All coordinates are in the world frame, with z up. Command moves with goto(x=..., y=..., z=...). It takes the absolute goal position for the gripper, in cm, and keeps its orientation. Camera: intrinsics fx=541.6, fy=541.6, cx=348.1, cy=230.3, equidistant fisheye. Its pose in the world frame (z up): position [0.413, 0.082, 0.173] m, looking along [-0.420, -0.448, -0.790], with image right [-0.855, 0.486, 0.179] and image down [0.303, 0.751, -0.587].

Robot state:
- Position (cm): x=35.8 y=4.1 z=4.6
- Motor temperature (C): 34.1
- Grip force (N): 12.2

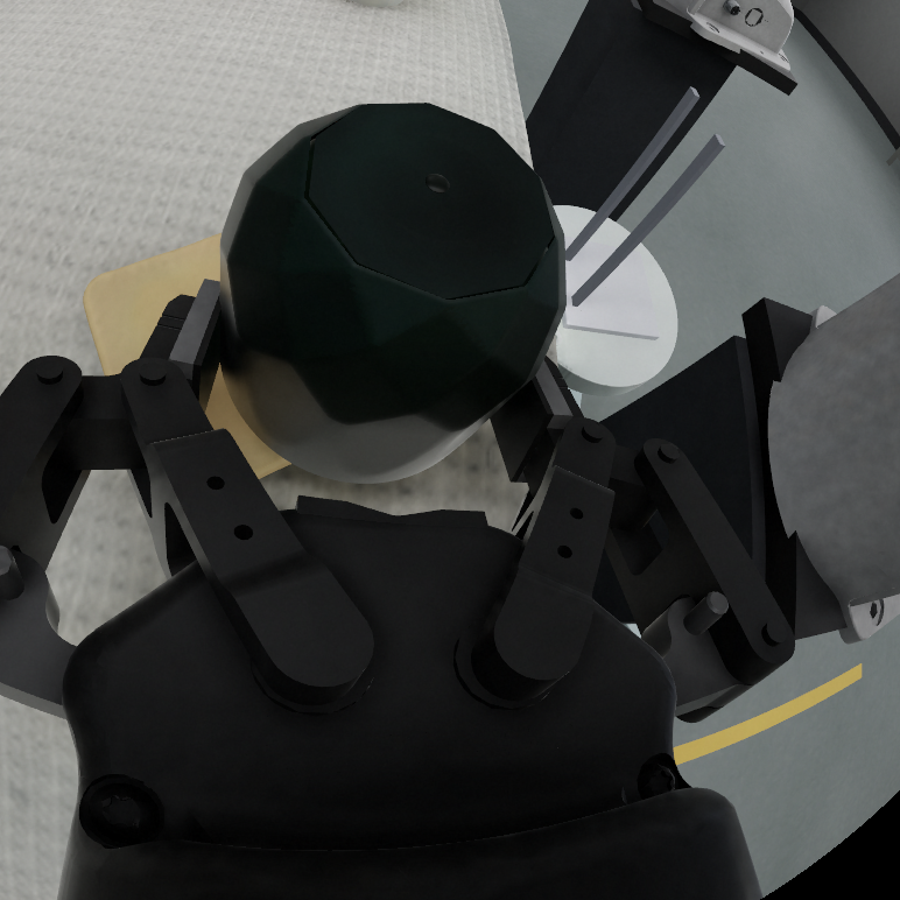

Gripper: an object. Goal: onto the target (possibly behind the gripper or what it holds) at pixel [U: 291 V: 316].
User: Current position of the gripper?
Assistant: x=35.8 y=4.1 z=4.6
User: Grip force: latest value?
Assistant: 12.2 N
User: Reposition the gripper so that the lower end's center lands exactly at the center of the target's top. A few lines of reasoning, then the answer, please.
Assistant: Now at x=35.8 y=4.1 z=4.6
Move by x=1.0 y=-2.0 z=-1.0
x: 35.8 + 1.0 = 36.8
y: 4.1 - 2.0 = 2.1
z: 4.6 - 1.0 = 3.6
=> goto(x=36.8, y=2.1, z=3.6)
